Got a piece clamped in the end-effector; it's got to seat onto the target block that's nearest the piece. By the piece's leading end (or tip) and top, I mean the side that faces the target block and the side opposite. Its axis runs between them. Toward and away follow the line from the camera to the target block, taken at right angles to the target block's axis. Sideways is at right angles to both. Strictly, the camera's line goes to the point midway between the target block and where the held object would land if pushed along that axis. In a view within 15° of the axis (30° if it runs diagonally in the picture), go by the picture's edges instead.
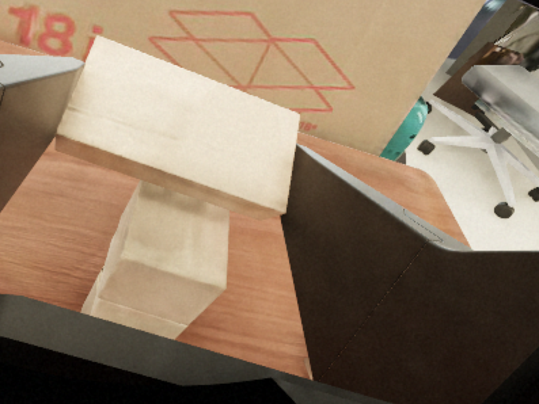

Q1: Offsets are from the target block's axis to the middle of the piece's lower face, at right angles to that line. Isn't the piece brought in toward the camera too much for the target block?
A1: No
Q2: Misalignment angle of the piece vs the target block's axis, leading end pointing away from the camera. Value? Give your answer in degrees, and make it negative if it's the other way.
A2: 23
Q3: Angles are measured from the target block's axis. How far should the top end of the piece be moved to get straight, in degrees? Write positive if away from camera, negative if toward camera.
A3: +23°
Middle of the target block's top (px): [181, 225]
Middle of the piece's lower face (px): [175, 139]
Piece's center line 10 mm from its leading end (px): [185, 128]
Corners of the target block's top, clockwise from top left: [142, 170], [230, 200], [228, 290], [120, 257]
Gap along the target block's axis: 16.8 mm
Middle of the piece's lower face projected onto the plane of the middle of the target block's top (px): [156, 174]
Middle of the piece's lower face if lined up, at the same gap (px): [205, 192]
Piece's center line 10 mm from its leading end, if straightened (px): [188, 115]
